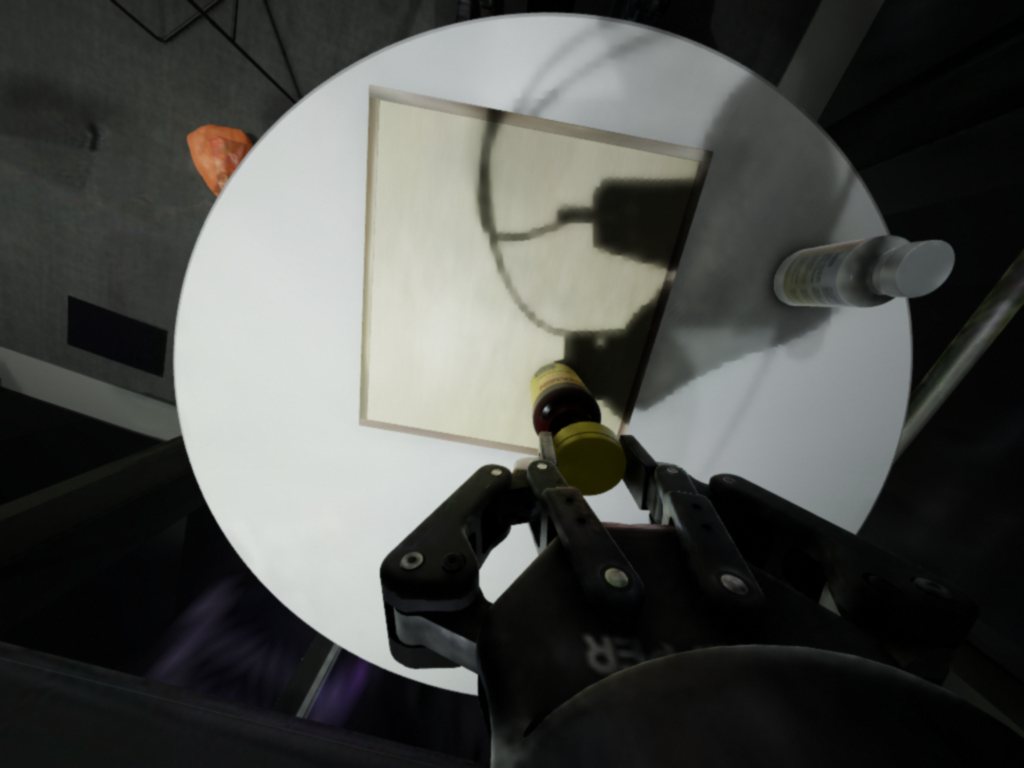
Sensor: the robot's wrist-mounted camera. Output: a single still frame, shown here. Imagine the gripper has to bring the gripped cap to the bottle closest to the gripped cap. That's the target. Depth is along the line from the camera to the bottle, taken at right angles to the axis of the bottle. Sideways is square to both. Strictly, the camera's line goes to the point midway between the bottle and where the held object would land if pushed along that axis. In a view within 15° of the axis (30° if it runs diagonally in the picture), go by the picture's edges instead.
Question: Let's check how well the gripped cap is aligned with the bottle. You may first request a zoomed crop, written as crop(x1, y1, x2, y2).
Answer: crop(530, 390, 660, 520)
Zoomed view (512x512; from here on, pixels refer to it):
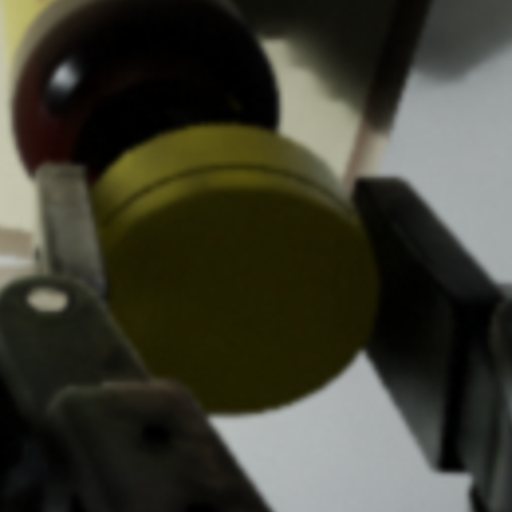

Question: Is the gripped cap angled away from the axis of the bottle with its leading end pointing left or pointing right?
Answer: right

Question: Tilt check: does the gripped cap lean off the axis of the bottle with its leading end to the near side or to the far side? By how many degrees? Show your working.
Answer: If it were straight, the gripped cap would be seen about 31° from end-on
It's seen about 38° from end-on
Its back end leans 38 - 31 = 7° to the far side, so its leading end points to the near side
So: near side, 7°

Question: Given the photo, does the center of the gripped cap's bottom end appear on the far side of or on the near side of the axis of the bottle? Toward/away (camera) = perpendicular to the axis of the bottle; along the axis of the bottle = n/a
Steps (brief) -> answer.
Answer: Leading end at (213, 242), bottle at (163, 165)
Gap along the axis ≈ 33.2 mm
Pushed straight on, it lands at (173, 146)
Its miss has a component of 15.0 px to the near side
Scale that way ≈ 5.33 px/mm
Offset = 15.0 / 5.33 = 2.8 mm
So: near side

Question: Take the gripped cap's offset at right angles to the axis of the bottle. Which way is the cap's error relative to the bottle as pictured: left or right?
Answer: Right

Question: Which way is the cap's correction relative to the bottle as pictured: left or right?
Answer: Left

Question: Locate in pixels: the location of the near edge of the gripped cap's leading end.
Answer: (167, 131)

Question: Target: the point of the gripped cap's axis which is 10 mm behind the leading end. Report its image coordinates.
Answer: (225, 287)

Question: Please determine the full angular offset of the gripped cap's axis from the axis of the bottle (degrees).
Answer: 8°
